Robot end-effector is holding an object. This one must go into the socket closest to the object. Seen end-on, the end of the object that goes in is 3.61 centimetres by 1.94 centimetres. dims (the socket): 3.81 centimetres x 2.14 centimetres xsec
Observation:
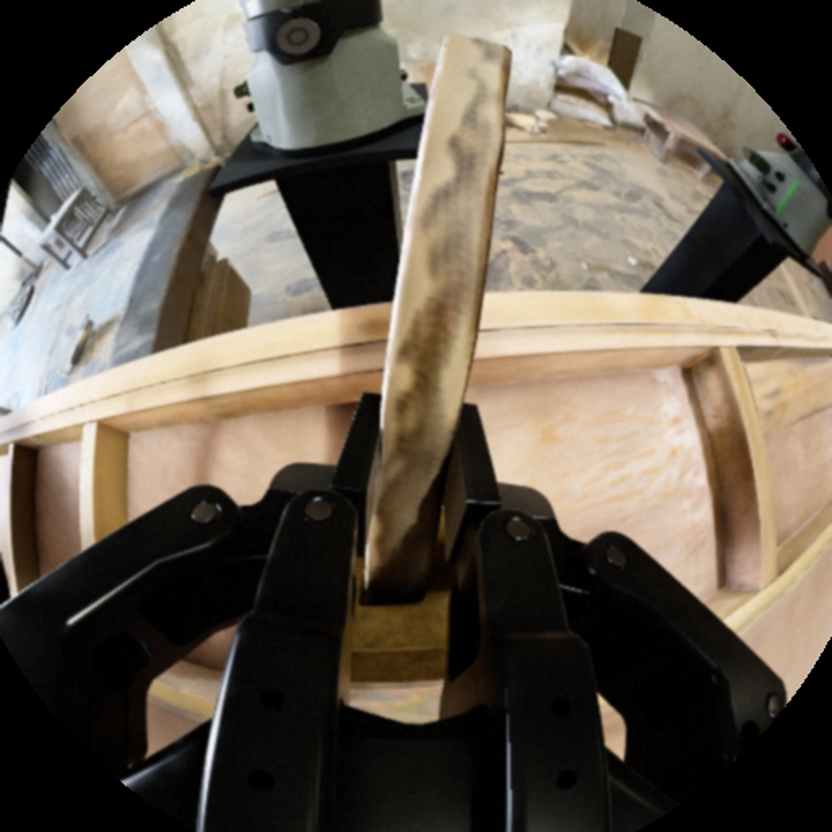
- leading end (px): (393, 555)
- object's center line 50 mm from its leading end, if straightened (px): (367, 417)

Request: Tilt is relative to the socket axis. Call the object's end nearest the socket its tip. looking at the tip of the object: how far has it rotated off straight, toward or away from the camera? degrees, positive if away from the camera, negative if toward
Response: +5°
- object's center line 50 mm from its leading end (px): (413, 420)
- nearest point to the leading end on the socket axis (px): (393, 558)

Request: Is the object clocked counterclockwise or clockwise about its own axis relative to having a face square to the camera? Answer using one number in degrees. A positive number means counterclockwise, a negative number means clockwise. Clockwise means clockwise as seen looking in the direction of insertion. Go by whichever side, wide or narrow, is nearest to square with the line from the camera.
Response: +7
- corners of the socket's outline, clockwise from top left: (370, 536), (423, 531), (426, 602), (356, 606)
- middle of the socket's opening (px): (394, 565)

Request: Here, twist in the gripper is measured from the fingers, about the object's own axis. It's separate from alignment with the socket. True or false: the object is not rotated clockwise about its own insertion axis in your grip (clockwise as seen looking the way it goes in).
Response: True

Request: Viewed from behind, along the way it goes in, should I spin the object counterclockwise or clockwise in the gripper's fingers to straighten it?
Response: clockwise
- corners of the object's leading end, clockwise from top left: (368, 522), (417, 526), (426, 595), (362, 591)
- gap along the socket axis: 3 mm

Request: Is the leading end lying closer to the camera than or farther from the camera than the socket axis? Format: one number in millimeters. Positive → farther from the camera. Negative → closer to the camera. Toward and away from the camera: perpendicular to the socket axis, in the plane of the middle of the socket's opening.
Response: +2

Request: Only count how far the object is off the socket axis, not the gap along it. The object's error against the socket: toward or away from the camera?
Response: Away
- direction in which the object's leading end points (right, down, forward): [-0.14, 0.94, 0.30]

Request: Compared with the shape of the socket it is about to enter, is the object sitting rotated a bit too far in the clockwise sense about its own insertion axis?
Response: No

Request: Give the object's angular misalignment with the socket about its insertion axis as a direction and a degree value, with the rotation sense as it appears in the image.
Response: anticlockwise 4 deg

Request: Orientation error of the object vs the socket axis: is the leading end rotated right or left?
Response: left

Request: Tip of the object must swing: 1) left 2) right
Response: 2
